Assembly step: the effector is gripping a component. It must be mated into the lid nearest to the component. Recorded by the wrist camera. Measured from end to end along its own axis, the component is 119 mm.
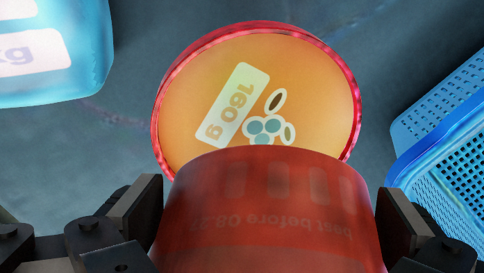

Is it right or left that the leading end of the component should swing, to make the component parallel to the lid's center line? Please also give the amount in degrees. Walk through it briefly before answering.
Leading end at [269, 192]
20 mm back along its center line: [267, 237]
If it were straight, that would be at [279, 225]
The difference has a component of 15.0 px left
At about 2.48 px/mm, that's 15.0 / 2.48 = 6.0 mm
Its back end leans asin(6.0 / 20) = 17° that way, so its leading end points right
So: Left, 17°
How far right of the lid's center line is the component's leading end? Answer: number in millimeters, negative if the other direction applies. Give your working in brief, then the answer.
Leading end at [269, 192], lid at [260, 132]
Gap along the axis ≈ 48.4 mm
Pushed straight in, it lands at [252, 135]
Its miss has a component of 8.1 px left
Scale that way ≈ 1.84 px/mm
Offset = 8.1 / 1.84 = 4.4 mm
So: -4.4
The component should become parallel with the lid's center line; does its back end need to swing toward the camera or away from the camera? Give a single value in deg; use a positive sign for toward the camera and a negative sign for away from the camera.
22
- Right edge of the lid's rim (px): [357, 102]
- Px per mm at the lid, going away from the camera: 1.5
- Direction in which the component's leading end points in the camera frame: [0.05, -0.82, 0.57]
